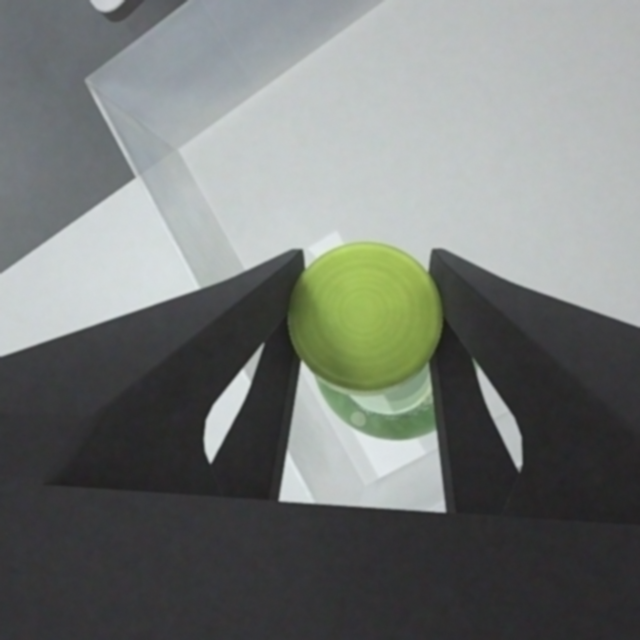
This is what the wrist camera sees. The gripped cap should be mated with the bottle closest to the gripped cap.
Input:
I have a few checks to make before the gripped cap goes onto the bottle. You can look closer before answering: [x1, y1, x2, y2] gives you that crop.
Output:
[280, 160, 550, 430]
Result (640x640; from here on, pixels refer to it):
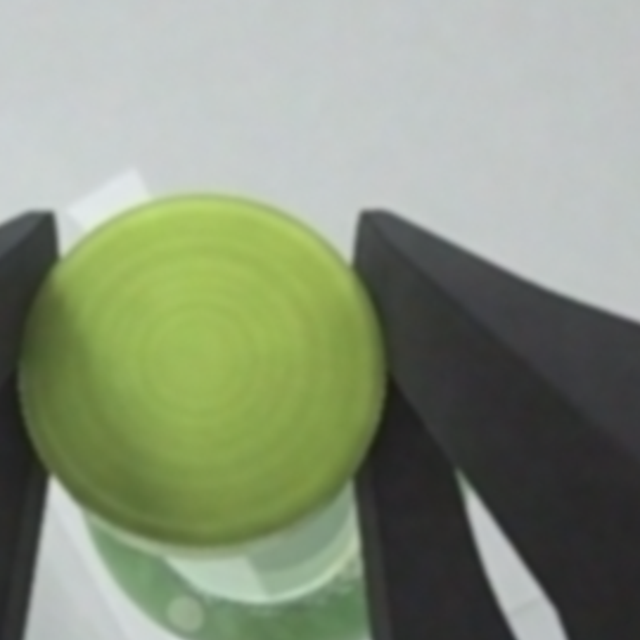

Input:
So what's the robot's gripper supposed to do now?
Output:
Swing the gripped cap's back end 4.9° left and 11.3° down in the image, pivoting on its leading end. Move the gripped cap 3 mm right and 10 mm down in the image. Then push it straight on.

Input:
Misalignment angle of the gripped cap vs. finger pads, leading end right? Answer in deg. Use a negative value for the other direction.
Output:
0.7

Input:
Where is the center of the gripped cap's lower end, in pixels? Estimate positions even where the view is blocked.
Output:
[200, 392]

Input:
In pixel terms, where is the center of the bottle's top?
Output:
[249, 486]

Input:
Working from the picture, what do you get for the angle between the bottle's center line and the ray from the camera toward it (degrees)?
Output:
5.1°

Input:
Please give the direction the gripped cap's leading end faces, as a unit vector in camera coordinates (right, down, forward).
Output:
[0.12, 0.23, 0.96]

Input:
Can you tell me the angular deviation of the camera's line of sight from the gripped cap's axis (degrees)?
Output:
12.9°

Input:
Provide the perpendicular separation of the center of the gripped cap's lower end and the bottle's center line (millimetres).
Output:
11 mm
